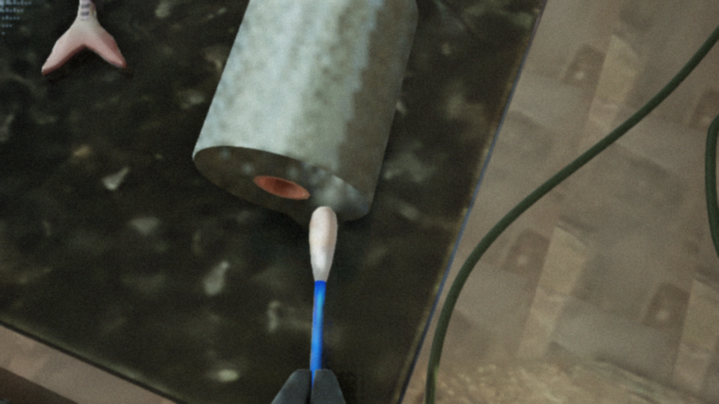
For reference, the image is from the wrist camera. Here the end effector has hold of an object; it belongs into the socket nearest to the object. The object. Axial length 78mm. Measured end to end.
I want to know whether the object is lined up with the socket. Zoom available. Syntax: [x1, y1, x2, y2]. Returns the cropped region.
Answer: [260, 150, 450, 340]
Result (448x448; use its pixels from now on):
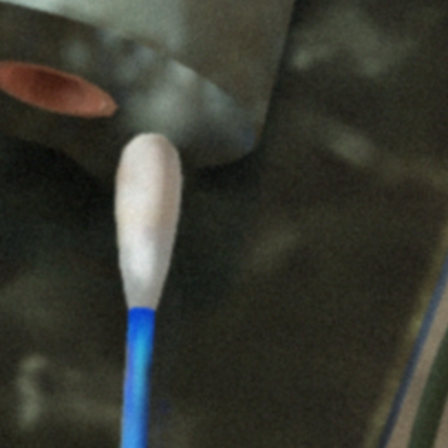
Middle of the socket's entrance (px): [50, 90]
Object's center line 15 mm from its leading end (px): [143, 293]
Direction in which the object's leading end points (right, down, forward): [0.02, -0.92, 0.40]

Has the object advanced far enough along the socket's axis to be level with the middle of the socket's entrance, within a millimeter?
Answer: Yes
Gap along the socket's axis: 0.7 mm
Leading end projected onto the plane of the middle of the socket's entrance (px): [153, 128]
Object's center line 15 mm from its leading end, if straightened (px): [107, 292]

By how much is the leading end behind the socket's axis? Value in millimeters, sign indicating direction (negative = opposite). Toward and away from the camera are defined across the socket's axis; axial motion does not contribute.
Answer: 2.4

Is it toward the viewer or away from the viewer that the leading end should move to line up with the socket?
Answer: Toward

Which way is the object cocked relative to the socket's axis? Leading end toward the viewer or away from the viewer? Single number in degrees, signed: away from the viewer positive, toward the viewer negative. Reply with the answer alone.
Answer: 7

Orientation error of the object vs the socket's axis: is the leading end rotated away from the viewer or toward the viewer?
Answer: Away

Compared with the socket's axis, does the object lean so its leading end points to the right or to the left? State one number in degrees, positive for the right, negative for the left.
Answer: -11

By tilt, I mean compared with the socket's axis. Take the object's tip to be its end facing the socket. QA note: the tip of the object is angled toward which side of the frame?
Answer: Left
